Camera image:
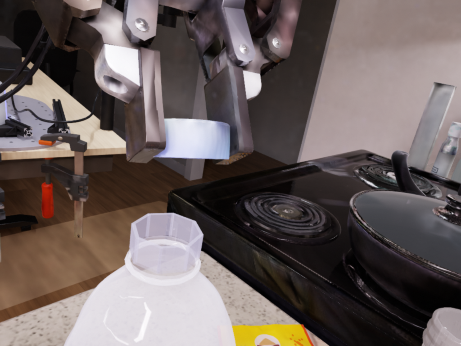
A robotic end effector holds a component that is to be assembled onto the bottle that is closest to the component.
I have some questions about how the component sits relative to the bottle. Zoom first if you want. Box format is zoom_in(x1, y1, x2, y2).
zoom_in(70, 60, 300, 290)
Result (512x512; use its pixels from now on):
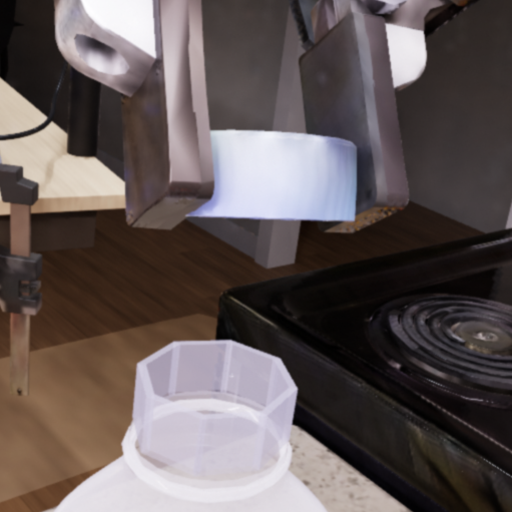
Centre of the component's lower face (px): (262,218)
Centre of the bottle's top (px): (217,376)
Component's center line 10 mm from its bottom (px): (263,162)
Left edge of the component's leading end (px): (167,215)
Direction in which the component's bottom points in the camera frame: [-0.04, 1.00, 0.04]
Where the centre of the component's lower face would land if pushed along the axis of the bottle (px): (245,341)
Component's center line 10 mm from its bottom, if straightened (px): (269,165)
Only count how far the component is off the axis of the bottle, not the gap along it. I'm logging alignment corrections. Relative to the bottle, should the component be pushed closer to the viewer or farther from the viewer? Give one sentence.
It should be pushed closer to the viewer.
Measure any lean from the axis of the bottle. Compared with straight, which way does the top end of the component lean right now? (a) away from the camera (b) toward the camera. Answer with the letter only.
a
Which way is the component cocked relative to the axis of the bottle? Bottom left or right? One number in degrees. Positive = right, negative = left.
6
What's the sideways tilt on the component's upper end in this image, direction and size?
Left, 6°
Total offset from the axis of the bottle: 14 mm
